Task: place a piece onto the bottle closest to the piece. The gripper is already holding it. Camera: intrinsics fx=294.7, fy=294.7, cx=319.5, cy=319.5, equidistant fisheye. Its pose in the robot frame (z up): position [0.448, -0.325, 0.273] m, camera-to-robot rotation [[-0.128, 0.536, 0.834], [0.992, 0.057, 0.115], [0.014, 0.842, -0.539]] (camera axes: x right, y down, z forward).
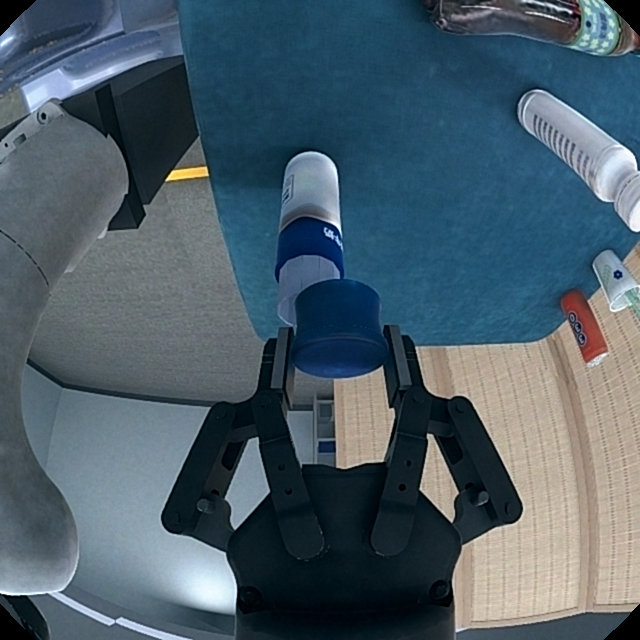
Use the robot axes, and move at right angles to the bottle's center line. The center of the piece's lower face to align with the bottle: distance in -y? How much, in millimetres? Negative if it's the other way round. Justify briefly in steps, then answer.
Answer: Move right ≈ -16.2 mm, along [-0.15, 0.99, 0.00]
Move away from the camera ≈ 16.5 mm, along [0.99, 0.15, 0.00]
y: -16.2 × 0.99 + 16.5 × 0.15 = -13.6 mm
Final answer: 13.6
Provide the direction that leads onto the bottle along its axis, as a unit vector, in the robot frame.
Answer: [0.00, 0.00, -1.00]
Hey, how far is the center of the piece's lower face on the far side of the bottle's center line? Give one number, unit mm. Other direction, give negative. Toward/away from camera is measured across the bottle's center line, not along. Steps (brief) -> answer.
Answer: Leading end at (337, 307), bottle at (309, 311)
Gap along the axis ≈ 8.6 mm
Pushed straight on, it lands at (336, 294)
Its miss has a component of 16.8 px toward the camera
Scale that way ≈ 1.01 px/mm
Offset = 16.8 / 1.01 = 16.6 mm
Final answer: -16.6
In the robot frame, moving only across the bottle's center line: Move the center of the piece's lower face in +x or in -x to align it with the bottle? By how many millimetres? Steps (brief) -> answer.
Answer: Move right ≈ -16.2 mm, along [-0.15, 0.99, 0.00]
Move away from the camera ≈ 16.5 mm, along [0.99, 0.15, 0.00]
x: -16.2 × -0.15 + 16.5 × 0.99 = 18.8 mm
Final answer: +x, 18.8 mm
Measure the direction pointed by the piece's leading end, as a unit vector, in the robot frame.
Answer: [0.01, 0.01, -1.00]
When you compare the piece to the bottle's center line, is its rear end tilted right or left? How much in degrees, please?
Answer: left, 1 degree
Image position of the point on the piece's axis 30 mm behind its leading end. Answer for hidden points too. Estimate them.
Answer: (339, 357)
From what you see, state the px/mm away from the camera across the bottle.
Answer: 0.9
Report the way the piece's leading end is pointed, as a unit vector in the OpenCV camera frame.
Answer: [0.00, -0.84, 0.55]
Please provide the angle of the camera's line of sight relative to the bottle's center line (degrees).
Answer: 56 degrees
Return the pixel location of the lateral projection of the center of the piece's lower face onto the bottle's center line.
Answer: (309, 323)
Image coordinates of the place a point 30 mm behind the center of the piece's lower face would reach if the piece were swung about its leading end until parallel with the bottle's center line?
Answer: (340, 357)
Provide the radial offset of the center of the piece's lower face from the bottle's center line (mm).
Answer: 23.2 mm
